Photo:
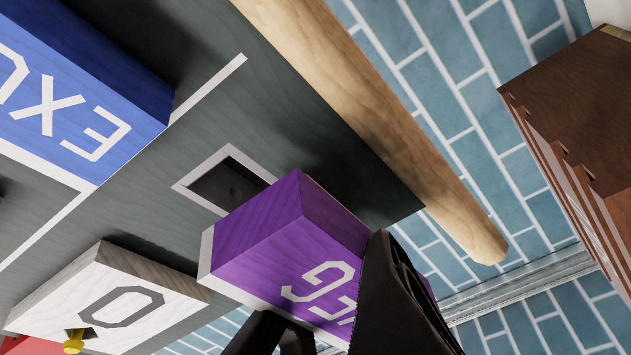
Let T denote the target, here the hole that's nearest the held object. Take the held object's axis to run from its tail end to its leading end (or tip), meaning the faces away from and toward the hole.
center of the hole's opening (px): [253, 201]
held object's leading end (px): [321, 212]
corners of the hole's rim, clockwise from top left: [187, 187], [229, 155], [311, 213], [272, 237]
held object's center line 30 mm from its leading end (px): [335, 286]
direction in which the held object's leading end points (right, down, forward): [-0.13, -0.67, 0.73]
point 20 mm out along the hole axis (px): [254, 247]
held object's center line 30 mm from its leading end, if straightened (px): [335, 288]
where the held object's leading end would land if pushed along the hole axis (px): [318, 196]

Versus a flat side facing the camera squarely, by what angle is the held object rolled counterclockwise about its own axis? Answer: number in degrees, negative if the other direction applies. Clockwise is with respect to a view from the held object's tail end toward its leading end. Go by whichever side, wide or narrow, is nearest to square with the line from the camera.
30

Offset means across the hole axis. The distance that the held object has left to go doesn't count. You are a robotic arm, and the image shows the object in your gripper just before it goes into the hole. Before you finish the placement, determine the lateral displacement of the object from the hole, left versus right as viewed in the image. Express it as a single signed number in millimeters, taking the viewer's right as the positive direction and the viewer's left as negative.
+24 mm

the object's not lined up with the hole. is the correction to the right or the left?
to the left

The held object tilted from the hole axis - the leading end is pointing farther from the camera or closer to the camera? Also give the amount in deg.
farther, 3°
